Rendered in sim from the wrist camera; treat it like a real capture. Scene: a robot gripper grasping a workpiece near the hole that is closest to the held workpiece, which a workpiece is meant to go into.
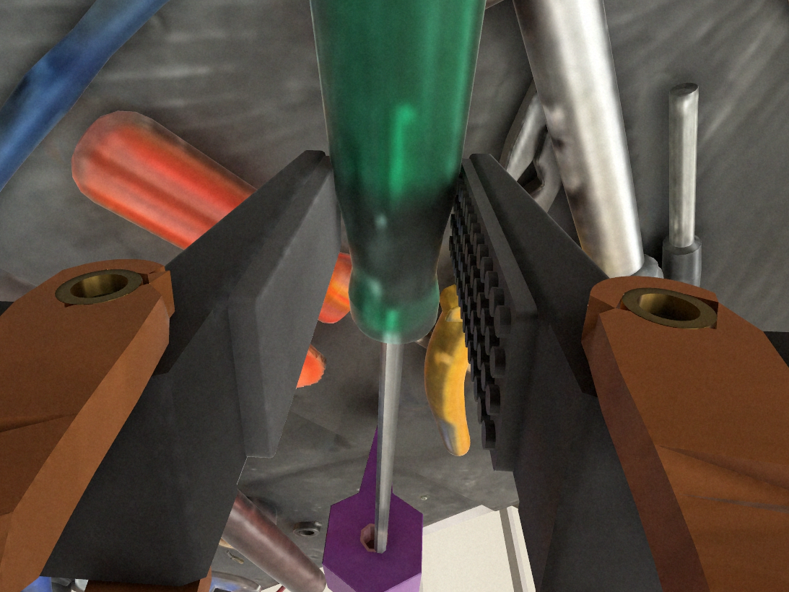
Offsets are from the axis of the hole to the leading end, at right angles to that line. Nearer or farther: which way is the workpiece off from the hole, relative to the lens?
Nearer

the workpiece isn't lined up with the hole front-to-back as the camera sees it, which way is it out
forward, toward the camera

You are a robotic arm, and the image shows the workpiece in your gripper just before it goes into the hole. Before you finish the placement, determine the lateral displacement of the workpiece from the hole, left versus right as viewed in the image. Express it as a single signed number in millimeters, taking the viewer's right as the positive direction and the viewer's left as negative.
+2.5 mm

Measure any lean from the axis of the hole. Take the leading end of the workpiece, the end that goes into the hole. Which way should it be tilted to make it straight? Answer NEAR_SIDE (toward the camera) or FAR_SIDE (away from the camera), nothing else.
FAR_SIDE

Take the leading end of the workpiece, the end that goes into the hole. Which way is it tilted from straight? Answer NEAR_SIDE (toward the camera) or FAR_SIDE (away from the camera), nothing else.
NEAR_SIDE

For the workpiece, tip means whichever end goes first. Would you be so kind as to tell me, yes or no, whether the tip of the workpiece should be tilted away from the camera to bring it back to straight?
Yes
